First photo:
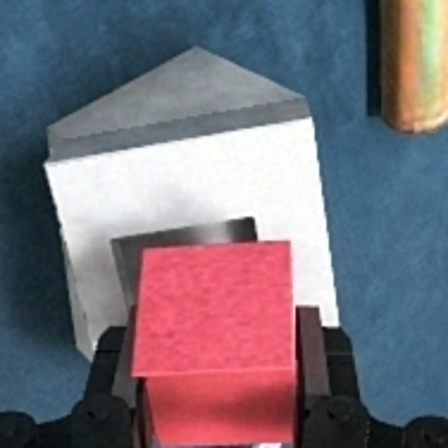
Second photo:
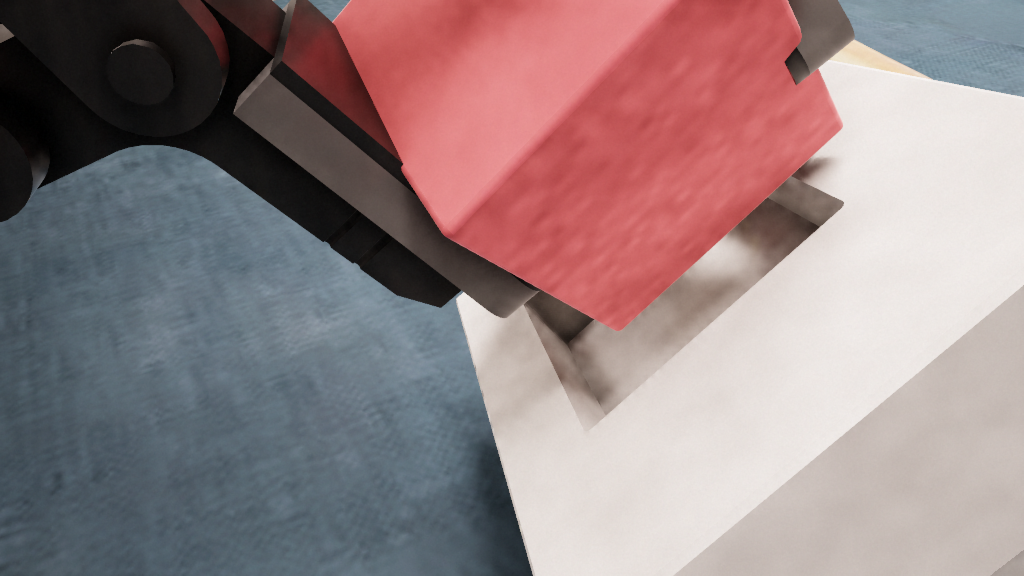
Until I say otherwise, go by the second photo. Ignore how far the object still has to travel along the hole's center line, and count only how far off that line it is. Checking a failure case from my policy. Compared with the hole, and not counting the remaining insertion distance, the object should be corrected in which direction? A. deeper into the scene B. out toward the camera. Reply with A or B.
B
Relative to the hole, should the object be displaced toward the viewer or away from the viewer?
Toward the viewer
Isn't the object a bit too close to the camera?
No
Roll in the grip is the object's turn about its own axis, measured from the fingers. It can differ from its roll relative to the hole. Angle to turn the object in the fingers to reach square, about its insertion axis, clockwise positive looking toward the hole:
+6°
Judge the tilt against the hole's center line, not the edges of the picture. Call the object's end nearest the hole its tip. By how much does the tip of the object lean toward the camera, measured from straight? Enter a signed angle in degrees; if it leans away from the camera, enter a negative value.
-31°
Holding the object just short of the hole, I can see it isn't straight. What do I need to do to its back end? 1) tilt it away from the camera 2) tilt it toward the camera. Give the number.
1
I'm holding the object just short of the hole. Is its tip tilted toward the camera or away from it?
Away from the camera.
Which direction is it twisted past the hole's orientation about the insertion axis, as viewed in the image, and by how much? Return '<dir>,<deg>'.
clockwise,4
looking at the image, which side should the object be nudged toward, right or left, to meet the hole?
left
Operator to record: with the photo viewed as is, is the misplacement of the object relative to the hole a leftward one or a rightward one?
Rightward
